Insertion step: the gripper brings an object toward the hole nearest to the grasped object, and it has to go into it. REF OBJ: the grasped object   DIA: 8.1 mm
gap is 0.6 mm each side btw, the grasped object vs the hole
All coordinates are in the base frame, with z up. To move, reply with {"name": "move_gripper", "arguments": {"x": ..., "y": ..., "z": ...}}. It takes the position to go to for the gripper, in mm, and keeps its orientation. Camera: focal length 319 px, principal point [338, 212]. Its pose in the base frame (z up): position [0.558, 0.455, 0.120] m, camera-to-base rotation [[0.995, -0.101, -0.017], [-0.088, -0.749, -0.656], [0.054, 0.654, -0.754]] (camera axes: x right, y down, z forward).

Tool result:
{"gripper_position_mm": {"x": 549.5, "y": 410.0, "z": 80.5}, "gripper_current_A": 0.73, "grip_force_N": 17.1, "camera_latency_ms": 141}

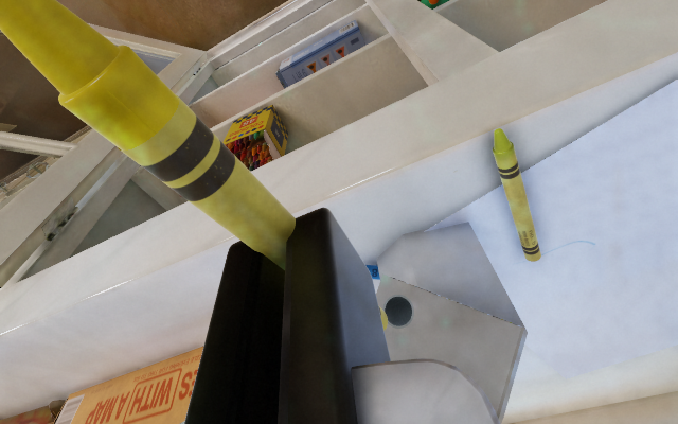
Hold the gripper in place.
{"name": "move_gripper", "arguments": {"x": 549.5, "y": 410.0, "z": 80.5}}
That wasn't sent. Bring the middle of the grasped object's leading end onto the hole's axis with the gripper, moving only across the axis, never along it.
{"name": "move_gripper", "arguments": {"x": 551.4, "y": 412.4, "z": 77.3}}
